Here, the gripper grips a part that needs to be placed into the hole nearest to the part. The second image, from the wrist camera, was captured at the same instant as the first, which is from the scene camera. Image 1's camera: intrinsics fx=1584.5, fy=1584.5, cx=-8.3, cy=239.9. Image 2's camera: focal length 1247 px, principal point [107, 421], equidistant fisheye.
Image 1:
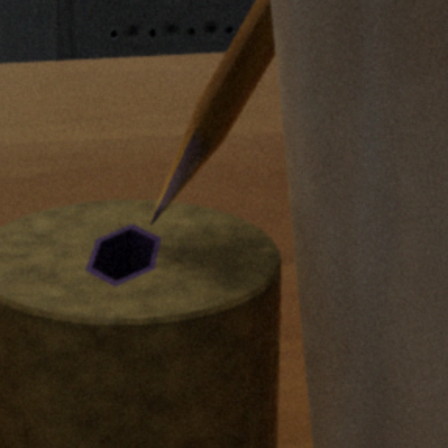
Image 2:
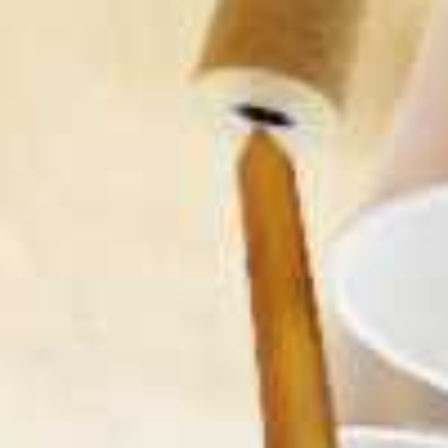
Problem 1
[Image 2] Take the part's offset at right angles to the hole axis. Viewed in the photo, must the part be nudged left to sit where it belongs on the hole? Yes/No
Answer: No

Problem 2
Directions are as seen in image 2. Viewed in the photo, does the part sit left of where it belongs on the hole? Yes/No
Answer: Yes

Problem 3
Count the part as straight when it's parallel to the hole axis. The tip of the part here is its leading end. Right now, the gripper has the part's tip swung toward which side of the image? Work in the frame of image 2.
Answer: Left

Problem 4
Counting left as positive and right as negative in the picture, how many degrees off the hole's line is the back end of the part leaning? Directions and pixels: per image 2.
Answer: -12°

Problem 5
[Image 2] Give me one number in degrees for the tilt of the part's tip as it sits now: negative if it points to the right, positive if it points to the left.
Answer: +12°

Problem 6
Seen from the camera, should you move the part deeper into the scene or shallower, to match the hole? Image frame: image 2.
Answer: Deeper

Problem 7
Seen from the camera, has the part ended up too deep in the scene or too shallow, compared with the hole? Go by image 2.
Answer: Too shallow

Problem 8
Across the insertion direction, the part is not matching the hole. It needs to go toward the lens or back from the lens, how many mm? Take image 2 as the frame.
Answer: Back from the lens, 2.9 mm.

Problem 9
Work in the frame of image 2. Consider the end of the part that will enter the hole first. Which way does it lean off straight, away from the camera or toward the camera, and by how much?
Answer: Away from the camera, 27°

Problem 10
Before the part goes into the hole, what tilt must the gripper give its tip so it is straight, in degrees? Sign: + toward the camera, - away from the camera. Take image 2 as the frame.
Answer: +27°
